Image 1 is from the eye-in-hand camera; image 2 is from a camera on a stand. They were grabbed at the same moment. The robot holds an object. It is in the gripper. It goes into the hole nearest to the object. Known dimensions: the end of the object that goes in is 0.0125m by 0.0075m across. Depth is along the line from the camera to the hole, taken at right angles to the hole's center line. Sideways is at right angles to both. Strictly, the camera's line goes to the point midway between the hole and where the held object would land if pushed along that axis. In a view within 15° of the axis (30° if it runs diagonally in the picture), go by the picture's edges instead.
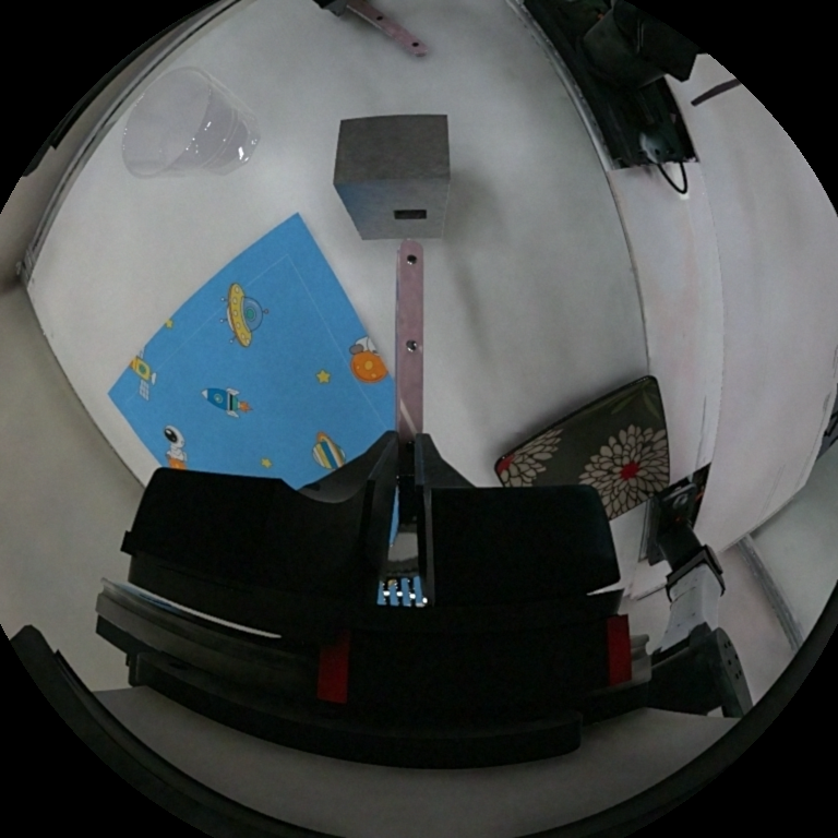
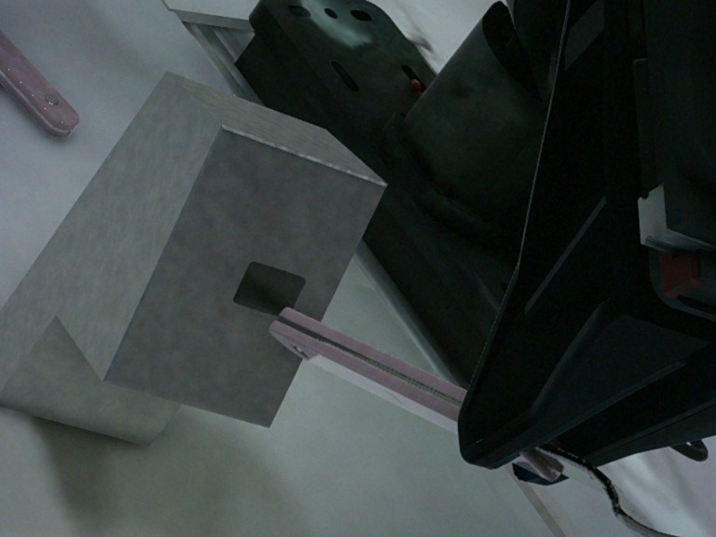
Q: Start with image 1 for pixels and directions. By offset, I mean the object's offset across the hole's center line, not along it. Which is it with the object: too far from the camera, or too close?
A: Too far from the camera, 3.6 mm.
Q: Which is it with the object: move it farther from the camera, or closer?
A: Move it closer to the camera, 3.6 mm.
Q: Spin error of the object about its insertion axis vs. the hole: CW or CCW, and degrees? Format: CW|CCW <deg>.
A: CW 21
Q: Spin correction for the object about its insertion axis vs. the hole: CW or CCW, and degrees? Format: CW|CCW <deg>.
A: CCW 21
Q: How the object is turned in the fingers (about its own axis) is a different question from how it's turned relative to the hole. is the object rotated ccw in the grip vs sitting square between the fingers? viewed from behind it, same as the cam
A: no
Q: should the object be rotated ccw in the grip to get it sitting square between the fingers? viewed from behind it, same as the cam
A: yes
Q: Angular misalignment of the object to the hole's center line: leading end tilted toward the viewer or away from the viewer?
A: away
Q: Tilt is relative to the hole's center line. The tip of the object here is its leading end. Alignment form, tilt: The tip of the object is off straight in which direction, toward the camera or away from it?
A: The tip is off straight by 12° away from the camera.
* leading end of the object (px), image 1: (410, 243)
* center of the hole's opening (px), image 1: (410, 214)
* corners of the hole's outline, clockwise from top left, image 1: (392, 210), (426, 209), (426, 219), (394, 219)
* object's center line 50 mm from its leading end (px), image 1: (409, 332)
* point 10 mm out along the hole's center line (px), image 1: (410, 231)
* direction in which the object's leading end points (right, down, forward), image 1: [0.00, -1.00, 0.04]
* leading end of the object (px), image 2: (286, 328)
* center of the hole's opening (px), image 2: (269, 290)
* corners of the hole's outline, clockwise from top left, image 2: (251, 259), (307, 278), (287, 320), (231, 302)
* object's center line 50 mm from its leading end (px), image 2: (385, 377)
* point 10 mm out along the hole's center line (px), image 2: (284, 306)
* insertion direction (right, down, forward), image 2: [-0.40, -0.39, 0.83]
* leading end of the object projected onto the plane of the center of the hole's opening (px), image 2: (263, 302)
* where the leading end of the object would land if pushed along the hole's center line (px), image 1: (410, 217)
